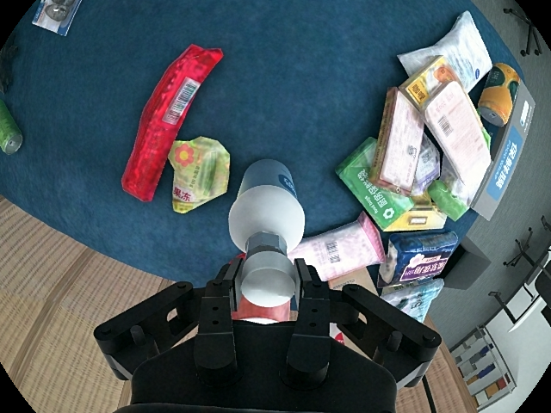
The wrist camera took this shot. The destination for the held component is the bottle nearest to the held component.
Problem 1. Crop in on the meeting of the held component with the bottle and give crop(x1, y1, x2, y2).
crop(230, 200, 330, 300)
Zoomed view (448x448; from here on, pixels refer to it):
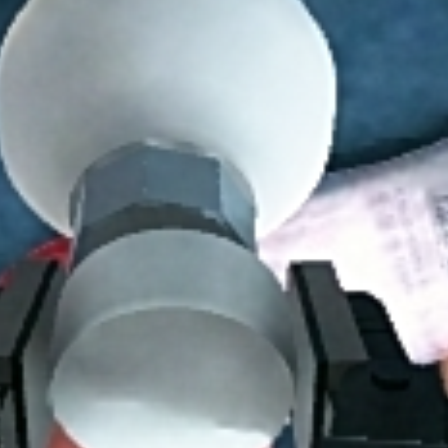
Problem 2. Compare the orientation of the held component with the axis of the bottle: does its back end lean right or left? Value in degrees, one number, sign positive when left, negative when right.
+0.6
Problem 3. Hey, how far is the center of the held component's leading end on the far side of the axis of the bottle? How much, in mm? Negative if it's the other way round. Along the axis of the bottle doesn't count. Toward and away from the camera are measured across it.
+4.1
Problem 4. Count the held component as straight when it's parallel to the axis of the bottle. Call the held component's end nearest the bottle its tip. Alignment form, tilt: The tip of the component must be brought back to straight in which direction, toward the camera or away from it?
The tip must be brought back 6.3° toward the camera.
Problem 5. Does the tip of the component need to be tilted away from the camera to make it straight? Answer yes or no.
no
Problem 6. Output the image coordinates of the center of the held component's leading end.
x=173, y=323
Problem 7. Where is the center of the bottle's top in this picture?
x=161, y=272
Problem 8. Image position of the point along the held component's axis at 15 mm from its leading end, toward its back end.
x=172, y=388
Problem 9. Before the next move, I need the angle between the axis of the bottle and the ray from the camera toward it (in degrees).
42.7°
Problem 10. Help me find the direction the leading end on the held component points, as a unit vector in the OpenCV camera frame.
[-0.02, -0.38, 0.93]
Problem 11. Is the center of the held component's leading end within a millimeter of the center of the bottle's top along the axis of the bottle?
No
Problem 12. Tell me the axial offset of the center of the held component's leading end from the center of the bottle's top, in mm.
7.4 mm
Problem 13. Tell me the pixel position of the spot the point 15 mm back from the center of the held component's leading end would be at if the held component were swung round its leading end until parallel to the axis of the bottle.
x=173, y=396
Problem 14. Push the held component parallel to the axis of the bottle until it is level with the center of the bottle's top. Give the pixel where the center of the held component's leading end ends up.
x=173, y=291
